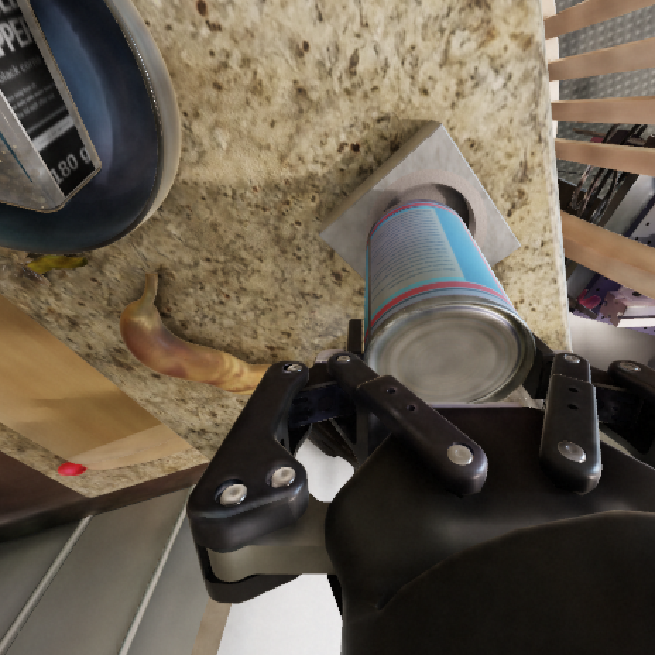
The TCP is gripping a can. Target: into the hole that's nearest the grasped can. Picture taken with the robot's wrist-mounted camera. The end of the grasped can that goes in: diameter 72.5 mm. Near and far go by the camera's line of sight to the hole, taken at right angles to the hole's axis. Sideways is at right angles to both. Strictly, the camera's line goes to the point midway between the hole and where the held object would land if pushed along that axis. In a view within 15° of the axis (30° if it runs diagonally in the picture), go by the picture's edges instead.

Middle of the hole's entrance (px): [426, 234]
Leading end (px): [416, 248]
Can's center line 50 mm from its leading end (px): [426, 287]
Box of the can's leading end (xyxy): [366, 198, 466, 289]
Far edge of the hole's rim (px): [442, 273]
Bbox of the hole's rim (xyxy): [377, 182, 475, 277]
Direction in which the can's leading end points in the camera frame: [-0.03, -0.60, 0.80]
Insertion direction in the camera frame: [-0.05, -0.54, 0.84]
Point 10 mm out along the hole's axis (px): [428, 239]
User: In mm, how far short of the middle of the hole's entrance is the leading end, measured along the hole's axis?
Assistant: Hard to tell from this far: about 8 to 34 mm. A closer look would settle it.
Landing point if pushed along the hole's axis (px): [413, 239]
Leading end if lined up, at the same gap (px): [430, 242]
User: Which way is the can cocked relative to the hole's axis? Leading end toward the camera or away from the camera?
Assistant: Toward
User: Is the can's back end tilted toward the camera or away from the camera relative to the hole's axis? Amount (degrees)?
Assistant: Away, 3°
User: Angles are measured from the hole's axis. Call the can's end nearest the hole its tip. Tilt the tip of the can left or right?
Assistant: Left
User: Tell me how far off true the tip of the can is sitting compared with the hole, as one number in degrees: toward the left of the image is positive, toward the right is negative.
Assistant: -3°
